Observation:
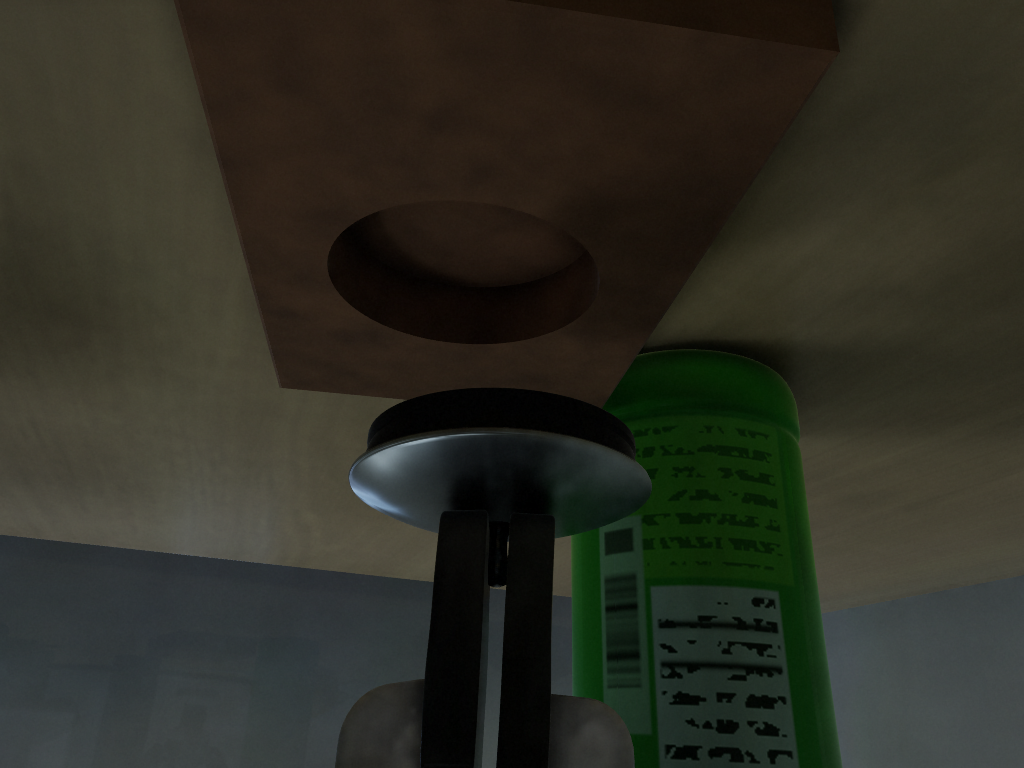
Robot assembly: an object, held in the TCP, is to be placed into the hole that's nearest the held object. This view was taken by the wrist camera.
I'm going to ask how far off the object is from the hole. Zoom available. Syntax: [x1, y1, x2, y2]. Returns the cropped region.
[180, 130, 770, 720]
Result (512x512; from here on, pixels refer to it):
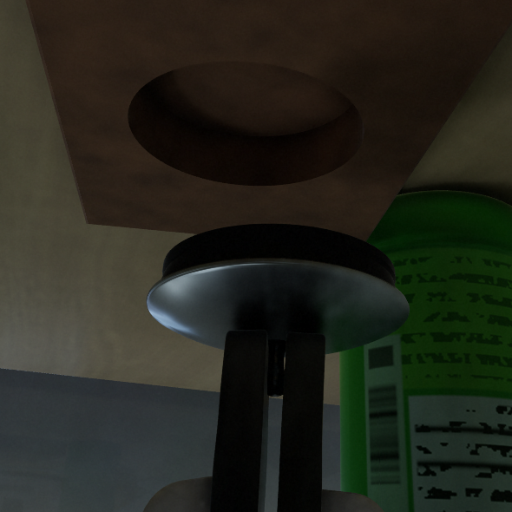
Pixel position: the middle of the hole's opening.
[246, 132]
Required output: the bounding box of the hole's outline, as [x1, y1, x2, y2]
[127, 61, 364, 185]
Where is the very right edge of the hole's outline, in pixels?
[362, 140]
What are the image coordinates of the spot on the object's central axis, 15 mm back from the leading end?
[276, 346]
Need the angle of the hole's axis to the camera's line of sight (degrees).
59
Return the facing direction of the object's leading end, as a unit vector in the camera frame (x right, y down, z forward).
[0.03, -0.89, 0.45]
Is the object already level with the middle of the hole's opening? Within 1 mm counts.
no
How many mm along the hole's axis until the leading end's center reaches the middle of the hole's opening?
34.1 mm
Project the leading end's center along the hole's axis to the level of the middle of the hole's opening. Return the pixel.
[286, 127]
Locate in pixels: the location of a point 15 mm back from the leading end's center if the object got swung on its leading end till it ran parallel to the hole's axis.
[275, 347]
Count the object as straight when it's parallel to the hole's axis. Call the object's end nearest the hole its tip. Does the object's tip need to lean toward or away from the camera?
It needs to lean toward the camera.
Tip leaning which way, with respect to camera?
Away from the camera.
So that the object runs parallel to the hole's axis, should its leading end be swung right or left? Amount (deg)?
0°
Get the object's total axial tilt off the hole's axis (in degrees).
3
